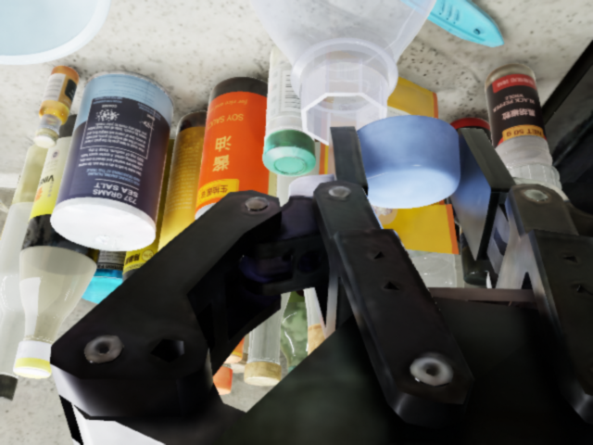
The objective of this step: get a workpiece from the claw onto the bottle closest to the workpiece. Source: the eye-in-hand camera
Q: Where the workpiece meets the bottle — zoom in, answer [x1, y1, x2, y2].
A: [210, 0, 550, 340]
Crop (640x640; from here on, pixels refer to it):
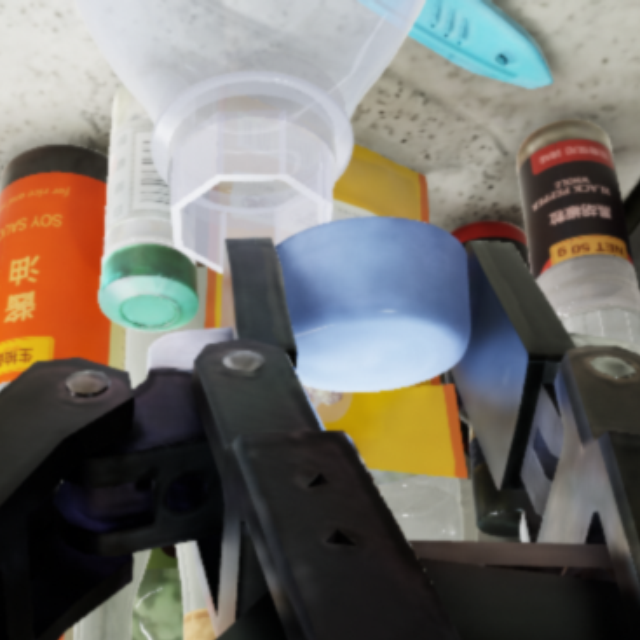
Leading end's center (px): (361, 269)
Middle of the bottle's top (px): (251, 226)
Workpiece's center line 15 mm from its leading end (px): (366, 356)
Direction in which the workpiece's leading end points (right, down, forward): [0.01, -0.93, 0.36]

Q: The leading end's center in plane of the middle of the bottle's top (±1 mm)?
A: No
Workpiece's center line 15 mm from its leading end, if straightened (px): (366, 350)

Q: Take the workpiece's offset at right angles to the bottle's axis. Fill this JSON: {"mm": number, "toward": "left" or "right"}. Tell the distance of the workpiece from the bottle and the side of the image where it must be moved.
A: {"mm": 17, "toward": "left"}

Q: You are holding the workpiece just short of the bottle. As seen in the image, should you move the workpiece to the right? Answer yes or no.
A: No

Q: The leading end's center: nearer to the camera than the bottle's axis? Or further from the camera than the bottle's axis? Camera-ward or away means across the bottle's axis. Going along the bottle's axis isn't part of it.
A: Further

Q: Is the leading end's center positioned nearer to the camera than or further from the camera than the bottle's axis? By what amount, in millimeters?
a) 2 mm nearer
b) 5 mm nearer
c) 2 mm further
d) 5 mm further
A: d

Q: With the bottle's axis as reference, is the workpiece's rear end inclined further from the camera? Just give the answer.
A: Yes

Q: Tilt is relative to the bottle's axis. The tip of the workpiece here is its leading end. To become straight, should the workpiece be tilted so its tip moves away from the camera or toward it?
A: It should be tilted so its tip moves away from the camera.

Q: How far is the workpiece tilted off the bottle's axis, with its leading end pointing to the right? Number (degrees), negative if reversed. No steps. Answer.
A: 0
